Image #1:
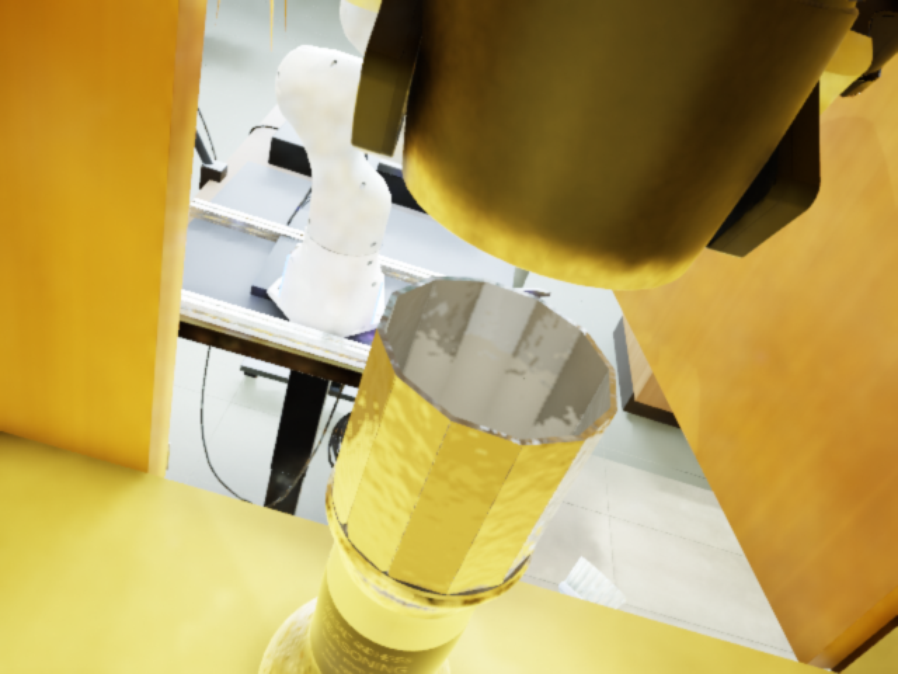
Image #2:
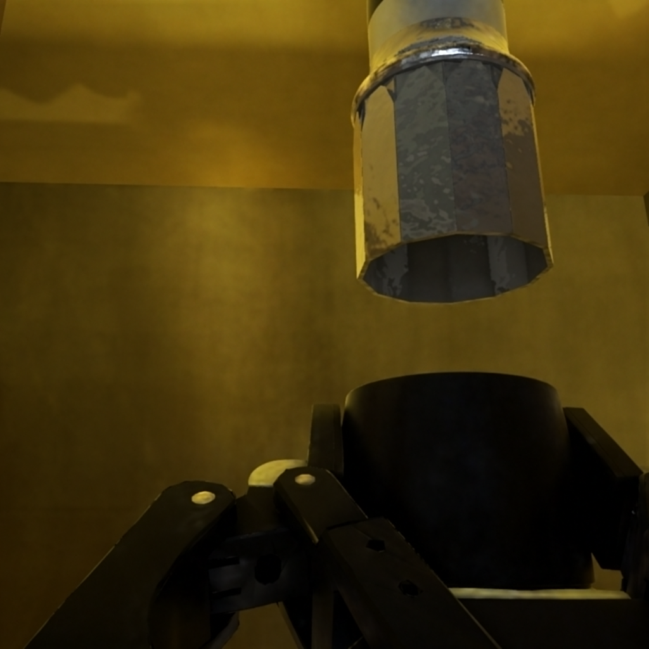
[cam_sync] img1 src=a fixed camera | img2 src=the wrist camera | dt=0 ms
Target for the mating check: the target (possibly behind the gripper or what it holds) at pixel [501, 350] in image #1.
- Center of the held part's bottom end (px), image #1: x=546, y=206
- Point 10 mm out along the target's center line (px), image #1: x=518, y=310
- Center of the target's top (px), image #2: x=452, y=273
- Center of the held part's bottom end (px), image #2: x=449, y=395
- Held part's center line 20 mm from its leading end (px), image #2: x=453, y=478
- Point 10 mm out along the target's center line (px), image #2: x=455, y=309
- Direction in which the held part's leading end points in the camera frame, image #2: [0.01, -0.95, 0.32]
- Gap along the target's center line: 32.3 mm
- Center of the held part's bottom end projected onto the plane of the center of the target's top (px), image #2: x=440, y=274
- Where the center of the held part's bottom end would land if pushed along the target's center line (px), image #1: x=486, y=348
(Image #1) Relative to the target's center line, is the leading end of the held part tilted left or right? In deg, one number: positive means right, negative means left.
1
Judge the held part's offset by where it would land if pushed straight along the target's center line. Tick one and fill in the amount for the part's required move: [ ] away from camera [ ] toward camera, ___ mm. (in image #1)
Away from camera, 1.5 mm
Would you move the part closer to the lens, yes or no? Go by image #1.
No
